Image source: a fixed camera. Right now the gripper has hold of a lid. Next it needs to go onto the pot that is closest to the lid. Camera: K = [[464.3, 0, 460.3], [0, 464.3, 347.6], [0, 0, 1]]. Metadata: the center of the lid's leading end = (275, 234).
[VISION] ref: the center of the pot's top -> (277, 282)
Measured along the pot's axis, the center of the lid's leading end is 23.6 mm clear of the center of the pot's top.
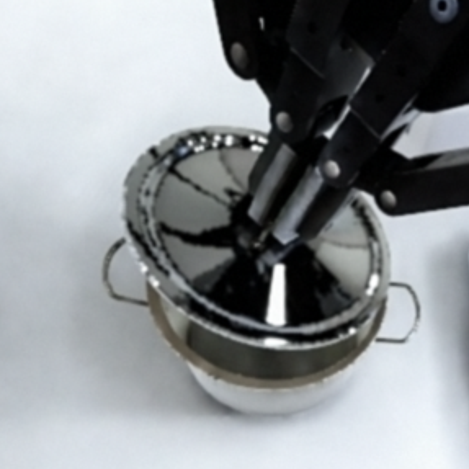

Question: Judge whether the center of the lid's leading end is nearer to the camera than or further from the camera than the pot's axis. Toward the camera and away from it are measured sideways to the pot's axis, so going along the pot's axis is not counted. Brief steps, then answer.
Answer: Leading end at (275, 234), pot at (277, 282)
Gap along the axis ≈ 23.6 mm
Pushed straight on, it lands at (275, 264)
Its miss has a component of 17.8 px further from the camera
Scale that way ≈ 2.0 px/mm
Offset = 17.8 / 2.0 = 8.9 mm
Final answer: further
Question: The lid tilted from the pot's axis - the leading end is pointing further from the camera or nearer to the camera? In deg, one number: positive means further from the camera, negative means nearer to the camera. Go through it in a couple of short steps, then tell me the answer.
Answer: Leading end at (275, 234)
10 mm back along its center line: (282, 219)
If it were straight, that would be at (275, 219)
The difference has a component of 0.9 px further from the camera
At about 2.2 px/mm, that's 0.9 / 2.2 = 0.4 mm
Its back end leans asin(0.4 / 10) = 2° that way, so its leading end points nearer to the camera
Final answer: -2
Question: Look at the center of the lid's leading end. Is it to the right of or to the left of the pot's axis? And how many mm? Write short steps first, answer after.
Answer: Leading end at (275, 234), pot at (277, 282)
Gap along the axis ≈ 23.6 mm
Pushed straight on, it lands at (275, 264)
Its miss has a component of 2.0 px to the left
Scale that way ≈ 2.45 px/mm
Offset = 2.0 / 2.45 = 0.8 mm
Final answer: left, 0.8 mm
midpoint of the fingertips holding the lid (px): (281, 222)
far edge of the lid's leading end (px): (274, 139)
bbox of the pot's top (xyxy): [145, 189, 387, 390]
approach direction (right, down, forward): [-0.34, 0.36, 0.87]
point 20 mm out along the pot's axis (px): (277, 258)
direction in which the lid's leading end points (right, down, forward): [-0.56, 0.38, 0.73]
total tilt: 15°
